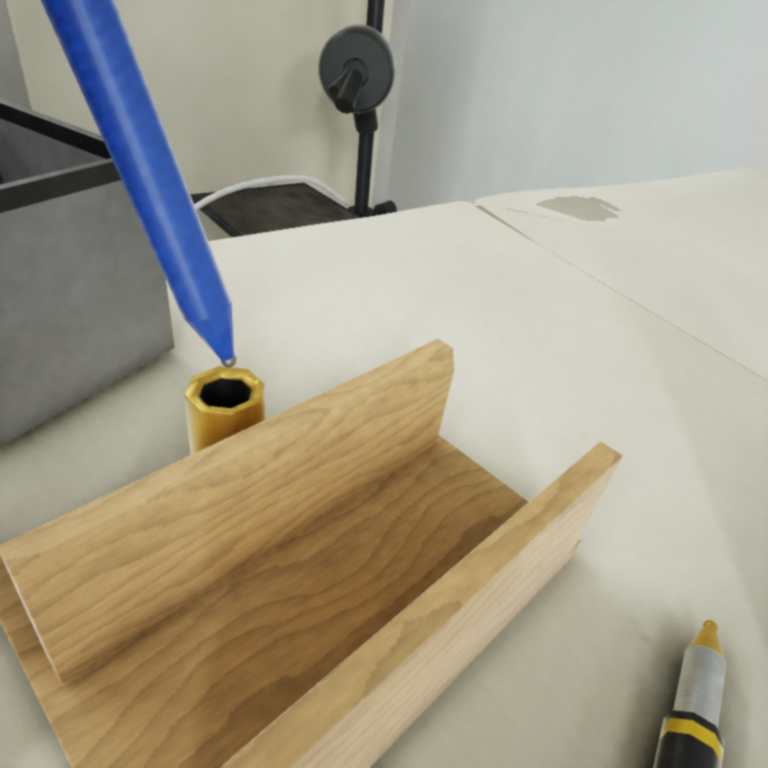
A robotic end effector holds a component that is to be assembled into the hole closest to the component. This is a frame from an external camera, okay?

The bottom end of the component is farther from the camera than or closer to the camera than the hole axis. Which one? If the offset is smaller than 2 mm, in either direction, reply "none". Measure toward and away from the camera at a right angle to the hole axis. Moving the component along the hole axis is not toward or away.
farther
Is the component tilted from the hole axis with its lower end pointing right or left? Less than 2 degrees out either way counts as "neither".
right
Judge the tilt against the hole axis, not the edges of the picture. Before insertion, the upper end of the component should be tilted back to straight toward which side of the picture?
Right
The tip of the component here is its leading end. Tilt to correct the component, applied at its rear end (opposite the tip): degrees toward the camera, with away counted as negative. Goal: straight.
8°
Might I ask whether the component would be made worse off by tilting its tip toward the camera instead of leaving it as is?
Yes
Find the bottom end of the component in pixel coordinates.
(231, 366)
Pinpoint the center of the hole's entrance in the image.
(225, 388)
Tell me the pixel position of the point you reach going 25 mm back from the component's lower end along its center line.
(189, 266)
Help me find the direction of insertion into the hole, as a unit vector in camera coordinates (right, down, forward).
[-0.12, 0.78, 0.61]
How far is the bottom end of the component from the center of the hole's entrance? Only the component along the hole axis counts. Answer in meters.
0.0039 m
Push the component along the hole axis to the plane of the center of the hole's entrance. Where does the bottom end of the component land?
(232, 379)
